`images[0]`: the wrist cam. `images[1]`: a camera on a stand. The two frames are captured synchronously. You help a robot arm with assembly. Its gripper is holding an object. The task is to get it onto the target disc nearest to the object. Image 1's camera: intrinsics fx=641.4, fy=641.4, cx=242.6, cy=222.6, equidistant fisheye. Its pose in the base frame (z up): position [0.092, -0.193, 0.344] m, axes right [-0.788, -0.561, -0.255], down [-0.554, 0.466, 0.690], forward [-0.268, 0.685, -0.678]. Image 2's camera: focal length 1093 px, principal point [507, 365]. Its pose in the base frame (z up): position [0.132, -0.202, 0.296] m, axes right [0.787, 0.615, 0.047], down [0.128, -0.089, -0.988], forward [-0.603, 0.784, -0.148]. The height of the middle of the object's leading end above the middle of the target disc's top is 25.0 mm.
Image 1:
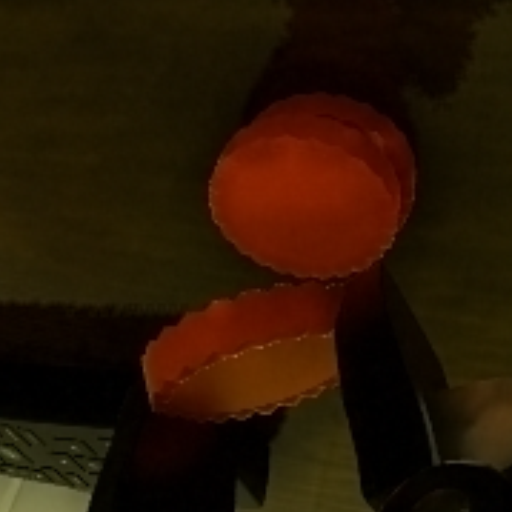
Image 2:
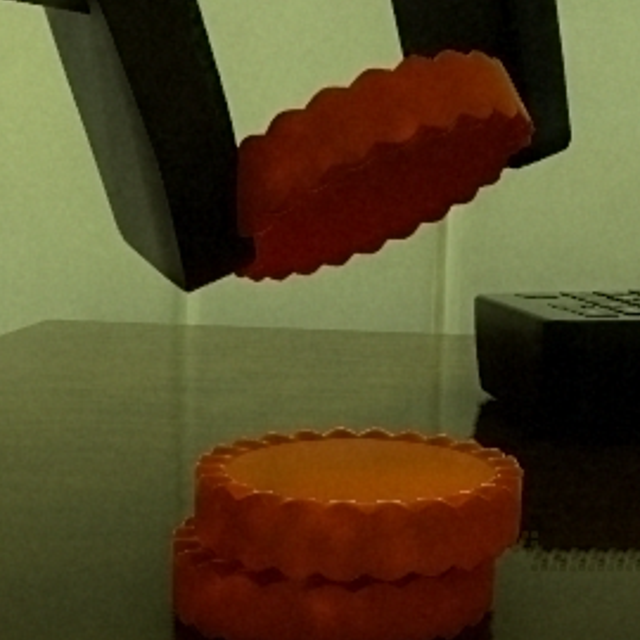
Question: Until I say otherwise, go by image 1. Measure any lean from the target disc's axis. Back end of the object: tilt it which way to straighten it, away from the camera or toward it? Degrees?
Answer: Toward the camera, 8°
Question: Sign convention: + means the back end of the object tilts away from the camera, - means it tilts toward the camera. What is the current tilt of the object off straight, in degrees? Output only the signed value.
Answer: +8
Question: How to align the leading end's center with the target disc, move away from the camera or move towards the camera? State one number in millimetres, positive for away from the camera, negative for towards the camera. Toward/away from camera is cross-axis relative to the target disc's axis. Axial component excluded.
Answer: -1
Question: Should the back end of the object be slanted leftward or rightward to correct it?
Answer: It should be slanted leftward.
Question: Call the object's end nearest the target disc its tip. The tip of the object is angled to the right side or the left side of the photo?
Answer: It is angled to the left side.
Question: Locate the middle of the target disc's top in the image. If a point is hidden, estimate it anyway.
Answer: [300, 216]
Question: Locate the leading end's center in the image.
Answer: [253, 338]
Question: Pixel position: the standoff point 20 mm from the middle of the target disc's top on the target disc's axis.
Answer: [273, 311]
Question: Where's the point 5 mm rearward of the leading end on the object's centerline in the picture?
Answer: [263, 370]
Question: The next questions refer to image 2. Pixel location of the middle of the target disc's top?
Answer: [361, 460]
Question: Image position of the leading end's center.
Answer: [387, 206]
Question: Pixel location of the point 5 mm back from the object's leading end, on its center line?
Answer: [364, 160]
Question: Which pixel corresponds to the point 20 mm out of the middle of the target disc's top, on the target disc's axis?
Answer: [367, 258]
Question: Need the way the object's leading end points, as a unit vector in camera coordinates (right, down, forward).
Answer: [0.44, 0.89, -0.09]
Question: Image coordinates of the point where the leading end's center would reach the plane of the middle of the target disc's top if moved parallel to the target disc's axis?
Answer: [379, 460]
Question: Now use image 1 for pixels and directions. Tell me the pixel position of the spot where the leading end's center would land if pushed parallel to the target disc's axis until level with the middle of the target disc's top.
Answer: [290, 216]
